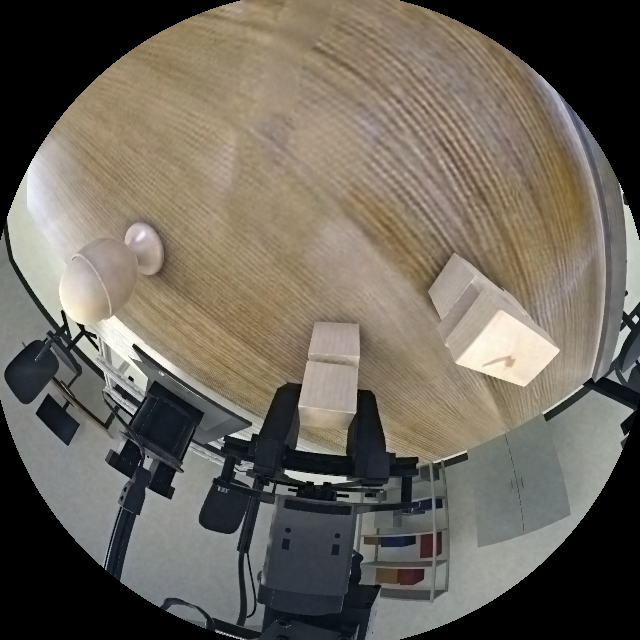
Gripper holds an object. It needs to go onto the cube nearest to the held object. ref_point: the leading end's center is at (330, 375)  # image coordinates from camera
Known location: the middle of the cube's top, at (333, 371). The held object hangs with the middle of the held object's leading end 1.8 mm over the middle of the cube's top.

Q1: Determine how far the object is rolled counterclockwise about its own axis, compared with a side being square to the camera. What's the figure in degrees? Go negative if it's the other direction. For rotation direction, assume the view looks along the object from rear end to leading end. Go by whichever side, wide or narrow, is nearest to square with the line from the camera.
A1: -2
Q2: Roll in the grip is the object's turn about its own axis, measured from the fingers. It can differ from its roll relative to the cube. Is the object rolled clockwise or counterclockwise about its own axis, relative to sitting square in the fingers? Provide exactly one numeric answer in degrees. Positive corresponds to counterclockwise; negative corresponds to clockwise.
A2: -1
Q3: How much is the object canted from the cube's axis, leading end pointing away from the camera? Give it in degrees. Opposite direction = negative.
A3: -7
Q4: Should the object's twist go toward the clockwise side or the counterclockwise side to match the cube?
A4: counterclockwise
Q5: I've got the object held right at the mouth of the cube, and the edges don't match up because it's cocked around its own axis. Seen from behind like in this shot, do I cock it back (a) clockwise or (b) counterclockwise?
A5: b
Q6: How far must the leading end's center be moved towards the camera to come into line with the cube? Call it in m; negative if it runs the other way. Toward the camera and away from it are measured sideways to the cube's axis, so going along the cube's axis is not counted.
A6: 0.0022
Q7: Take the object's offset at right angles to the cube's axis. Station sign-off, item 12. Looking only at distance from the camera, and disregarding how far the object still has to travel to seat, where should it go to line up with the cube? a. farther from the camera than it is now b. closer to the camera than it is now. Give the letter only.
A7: b
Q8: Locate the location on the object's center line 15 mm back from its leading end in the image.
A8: (327, 397)
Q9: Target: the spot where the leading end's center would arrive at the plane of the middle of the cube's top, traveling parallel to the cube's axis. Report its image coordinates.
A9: (330, 373)
